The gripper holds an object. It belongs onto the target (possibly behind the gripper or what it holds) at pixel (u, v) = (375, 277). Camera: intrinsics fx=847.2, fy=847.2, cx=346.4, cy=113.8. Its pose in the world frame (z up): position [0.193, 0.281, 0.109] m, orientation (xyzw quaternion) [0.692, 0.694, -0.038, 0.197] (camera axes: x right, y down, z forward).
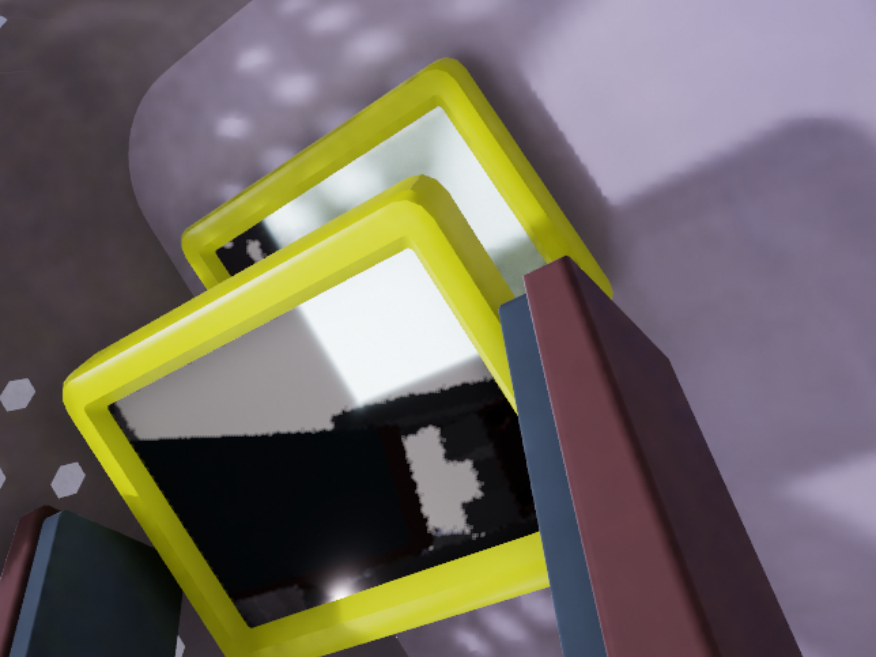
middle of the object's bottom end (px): [339, 426]
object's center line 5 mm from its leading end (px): [324, 453]

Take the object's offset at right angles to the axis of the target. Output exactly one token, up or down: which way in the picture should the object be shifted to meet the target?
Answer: up
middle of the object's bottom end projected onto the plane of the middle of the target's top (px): [405, 317]

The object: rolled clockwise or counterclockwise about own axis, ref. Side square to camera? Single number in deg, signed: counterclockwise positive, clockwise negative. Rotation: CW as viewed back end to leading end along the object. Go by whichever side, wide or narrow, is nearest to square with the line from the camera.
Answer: -29

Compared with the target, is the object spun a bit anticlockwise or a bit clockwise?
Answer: clockwise

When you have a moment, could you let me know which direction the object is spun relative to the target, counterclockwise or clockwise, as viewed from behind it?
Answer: Clockwise

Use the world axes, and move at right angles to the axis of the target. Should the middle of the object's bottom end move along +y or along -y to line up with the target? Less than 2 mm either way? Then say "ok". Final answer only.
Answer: -y

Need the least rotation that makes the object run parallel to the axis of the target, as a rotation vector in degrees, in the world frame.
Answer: [0, 0, 0]

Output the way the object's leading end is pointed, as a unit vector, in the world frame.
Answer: [-0.01, 0.00, -1.00]
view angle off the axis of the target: 29°
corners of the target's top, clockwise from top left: [168, 241], [441, 57], [620, 320], [318, 463]

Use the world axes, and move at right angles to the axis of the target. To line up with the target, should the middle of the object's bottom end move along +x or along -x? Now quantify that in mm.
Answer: -x, 5.5 mm

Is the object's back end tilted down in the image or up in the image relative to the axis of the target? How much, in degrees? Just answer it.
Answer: 0°
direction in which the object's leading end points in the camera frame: [0.32, -0.22, 0.92]
